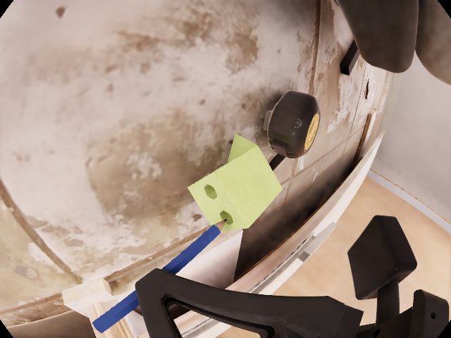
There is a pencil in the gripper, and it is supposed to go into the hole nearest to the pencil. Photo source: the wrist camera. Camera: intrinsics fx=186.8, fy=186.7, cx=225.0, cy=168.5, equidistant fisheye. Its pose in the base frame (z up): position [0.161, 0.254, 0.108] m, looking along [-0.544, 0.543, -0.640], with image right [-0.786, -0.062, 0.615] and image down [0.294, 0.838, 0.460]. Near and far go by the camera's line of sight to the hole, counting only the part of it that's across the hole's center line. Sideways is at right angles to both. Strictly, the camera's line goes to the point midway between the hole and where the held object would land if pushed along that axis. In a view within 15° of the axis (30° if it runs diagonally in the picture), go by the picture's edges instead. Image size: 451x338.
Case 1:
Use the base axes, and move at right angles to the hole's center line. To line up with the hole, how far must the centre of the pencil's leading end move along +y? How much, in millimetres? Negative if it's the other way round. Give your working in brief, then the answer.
Move toward the bottom of the picture ≈ -0.7 mm, along [-0.21, 0.45, 0.87]
Move to the far side ≈ 2.8 mm, along [0.10, 0.89, -0.44]
y: -0.7 × 0.45 + 2.8 × 0.89 = 2.2 mm
=> +2.2
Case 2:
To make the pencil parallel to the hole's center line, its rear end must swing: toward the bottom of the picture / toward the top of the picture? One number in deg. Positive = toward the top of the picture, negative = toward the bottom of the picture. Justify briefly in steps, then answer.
Leading end at (227, 218)
50 mm back along its center line: (165, 274)
If it were straight, that would be at (163, 272)
The difference has a component of 2.8 px toward the bottom of the picture
At about 2.05 px/mm, that's 2.8 / 2.05 = 1.4 mm
Its rear end leans asin(1.4 / 50) = 2° that way, so its leading end points toward the top of the picture
=> +2
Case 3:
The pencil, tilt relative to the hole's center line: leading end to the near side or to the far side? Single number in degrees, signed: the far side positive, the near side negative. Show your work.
If it were straight, the pencil would be seen about 56° from end-on
It's seen about 56° from end-on
Its rear end leans 56 - 56 = 0°
=> 0
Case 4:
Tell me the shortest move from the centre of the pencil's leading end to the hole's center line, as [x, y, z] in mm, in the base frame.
[0.4, 2.1, -1.9]
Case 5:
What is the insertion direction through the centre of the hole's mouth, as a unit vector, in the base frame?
[-0.97, 0.00, -0.23]
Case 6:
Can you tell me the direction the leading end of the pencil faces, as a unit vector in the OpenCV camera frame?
[0.60, -0.41, 0.68]
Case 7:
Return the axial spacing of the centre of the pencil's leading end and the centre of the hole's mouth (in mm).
2.0 mm
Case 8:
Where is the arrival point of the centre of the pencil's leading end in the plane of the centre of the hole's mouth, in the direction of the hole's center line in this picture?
(229, 217)
